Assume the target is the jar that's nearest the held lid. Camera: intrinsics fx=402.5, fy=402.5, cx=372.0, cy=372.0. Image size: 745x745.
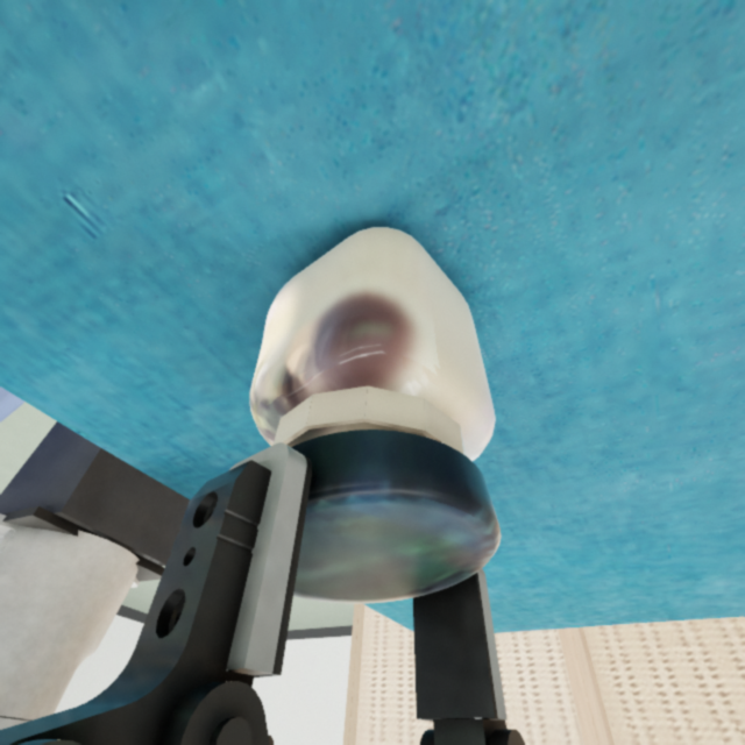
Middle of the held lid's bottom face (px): (364, 507)
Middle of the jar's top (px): (368, 481)
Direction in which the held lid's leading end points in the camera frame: [-0.03, -0.68, 0.74]
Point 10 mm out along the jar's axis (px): (365, 513)
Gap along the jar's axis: 11.0 mm
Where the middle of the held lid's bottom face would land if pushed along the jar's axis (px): (367, 472)
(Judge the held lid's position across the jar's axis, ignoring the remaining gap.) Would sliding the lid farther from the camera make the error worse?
No
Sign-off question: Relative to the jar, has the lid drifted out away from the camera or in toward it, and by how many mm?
In toward the camera, 5.2 mm
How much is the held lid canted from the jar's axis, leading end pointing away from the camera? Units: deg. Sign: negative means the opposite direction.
2.7
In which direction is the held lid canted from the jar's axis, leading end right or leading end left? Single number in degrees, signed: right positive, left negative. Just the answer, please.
-5.2
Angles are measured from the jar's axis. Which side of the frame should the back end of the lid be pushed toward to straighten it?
Left
